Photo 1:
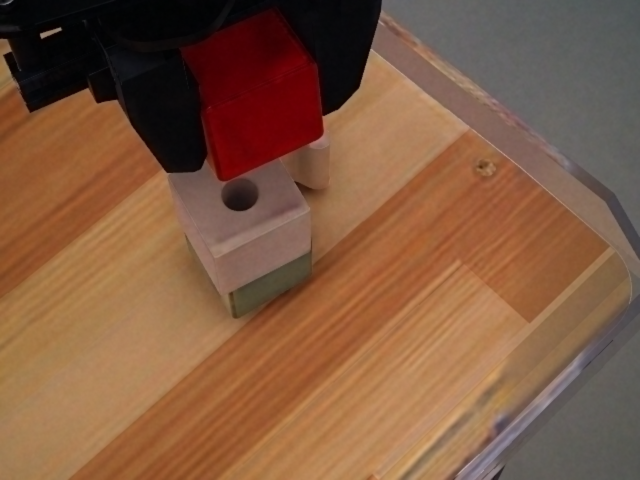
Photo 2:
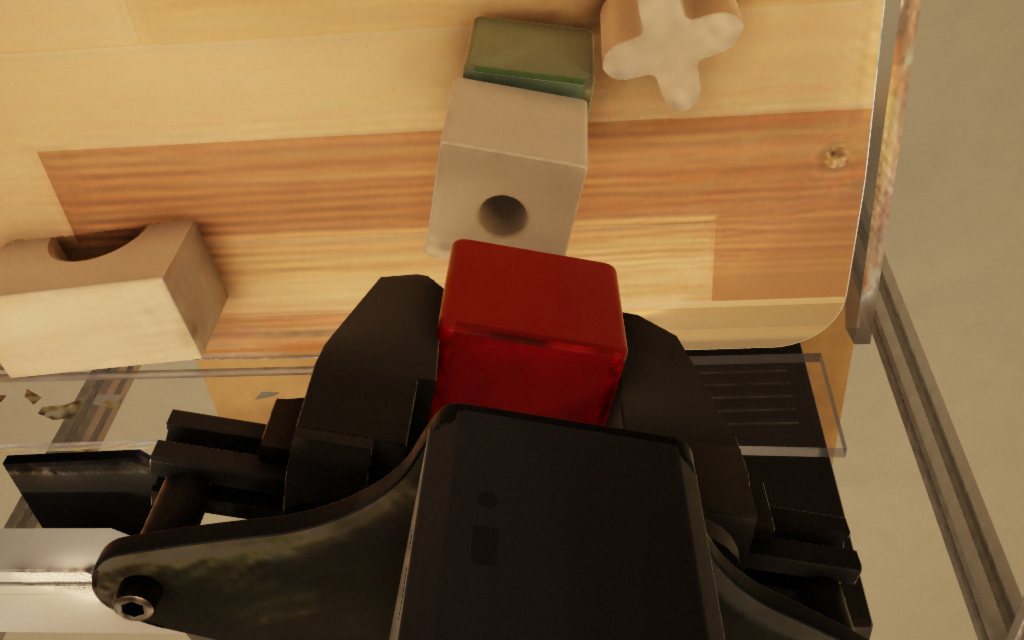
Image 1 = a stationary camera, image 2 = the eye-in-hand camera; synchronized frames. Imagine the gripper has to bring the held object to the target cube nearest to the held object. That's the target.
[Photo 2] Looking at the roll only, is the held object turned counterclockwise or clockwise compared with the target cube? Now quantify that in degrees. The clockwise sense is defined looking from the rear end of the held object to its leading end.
1 degree clockwise
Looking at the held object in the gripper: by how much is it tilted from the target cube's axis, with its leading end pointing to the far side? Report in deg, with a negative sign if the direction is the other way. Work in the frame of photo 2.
8
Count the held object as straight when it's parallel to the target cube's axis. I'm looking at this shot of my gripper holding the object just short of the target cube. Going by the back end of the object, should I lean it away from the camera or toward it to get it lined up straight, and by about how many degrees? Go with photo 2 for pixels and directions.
Away from the camera, 8°
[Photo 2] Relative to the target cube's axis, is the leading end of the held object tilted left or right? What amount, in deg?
1 degree left
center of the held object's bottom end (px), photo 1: (247, 120)
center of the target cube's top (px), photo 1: (238, 191)
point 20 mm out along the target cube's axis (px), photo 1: (233, 156)
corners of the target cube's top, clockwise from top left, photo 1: (164, 174), (262, 127), (312, 208), (213, 259)
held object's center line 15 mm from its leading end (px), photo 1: (240, 82)
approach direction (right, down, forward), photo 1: [0.00, 0.42, 0.91]
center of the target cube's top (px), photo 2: (502, 214)
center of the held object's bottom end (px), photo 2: (519, 319)
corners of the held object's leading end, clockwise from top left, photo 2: (454, 233), (616, 262), (578, 397), (429, 372)
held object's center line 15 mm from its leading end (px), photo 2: (518, 365)
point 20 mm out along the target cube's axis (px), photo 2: (496, 272)
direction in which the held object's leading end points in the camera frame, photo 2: [0.02, -0.53, 0.85]
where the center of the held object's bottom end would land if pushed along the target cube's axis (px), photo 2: (527, 216)
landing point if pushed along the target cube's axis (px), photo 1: (253, 181)
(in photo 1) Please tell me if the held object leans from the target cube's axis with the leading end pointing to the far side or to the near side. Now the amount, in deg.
8 degrees to the near side
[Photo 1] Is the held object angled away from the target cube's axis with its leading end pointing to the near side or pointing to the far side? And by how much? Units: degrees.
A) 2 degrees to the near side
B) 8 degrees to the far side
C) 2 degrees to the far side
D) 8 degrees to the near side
D
